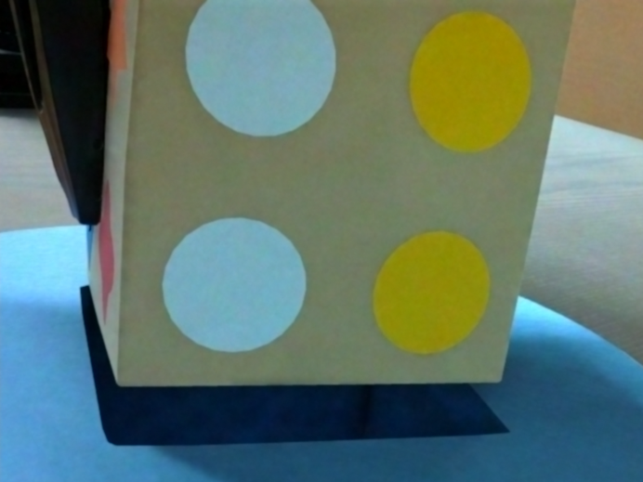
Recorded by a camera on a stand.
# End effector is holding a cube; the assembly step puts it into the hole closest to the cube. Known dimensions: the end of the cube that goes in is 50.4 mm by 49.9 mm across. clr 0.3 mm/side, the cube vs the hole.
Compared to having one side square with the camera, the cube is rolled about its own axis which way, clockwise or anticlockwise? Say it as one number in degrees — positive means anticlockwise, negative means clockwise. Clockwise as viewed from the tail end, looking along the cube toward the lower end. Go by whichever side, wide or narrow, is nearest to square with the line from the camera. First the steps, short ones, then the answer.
Across its lower end, its midline runs from [97, 327] to [433, 332]
Square to the camera, that would run from [100, 312] to [444, 345]
So it's rolled about 16° anticlockwise
So: 16
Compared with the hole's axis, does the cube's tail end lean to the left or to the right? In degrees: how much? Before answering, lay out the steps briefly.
Lower end at [278, 329]
30 mm back along its center line: [299, 116]
If it were straight, that would be at [305, 119]
The difference has a component of 6.4 px to the left
At about 7.72 px/mm, that's 6.4 / 7.72 = 0.8 mm
Its tail end leans asin(0.8 / 30) = 2° that way, so its lower end points to the right
So: left, 2°
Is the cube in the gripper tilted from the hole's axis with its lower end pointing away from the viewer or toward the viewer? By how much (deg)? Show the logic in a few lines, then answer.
Lower end at [278, 329]
30 mm back along its center line: [299, 116]
If it were straight, that would be at [305, 119]
The difference has a component of 2.8 px away from the viewer
At about 1.23 px/mm, that's 2.8 / 1.23 = 2.3 mm
Its tail end leans asin(2.3 / 30) = 4° that way, so its lower end points toward the viewer
So: toward, 4°
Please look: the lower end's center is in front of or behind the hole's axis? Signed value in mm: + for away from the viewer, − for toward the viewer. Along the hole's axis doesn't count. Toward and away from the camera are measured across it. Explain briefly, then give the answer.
Lower end at [278, 329], hole at [280, 353]
Gap along the axis ≈ 2.3 mm
Pushed straight in, it lands at [276, 344]
Its miss has a component of 8.7 px away from the viewer
Scale that way ≈ 2.71 px/mm
Offset = 8.7 / 2.71 = 3.2 mm
So: 3.2
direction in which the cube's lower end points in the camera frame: [-0.15, 0.94, 0.30]
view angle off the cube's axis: 73°
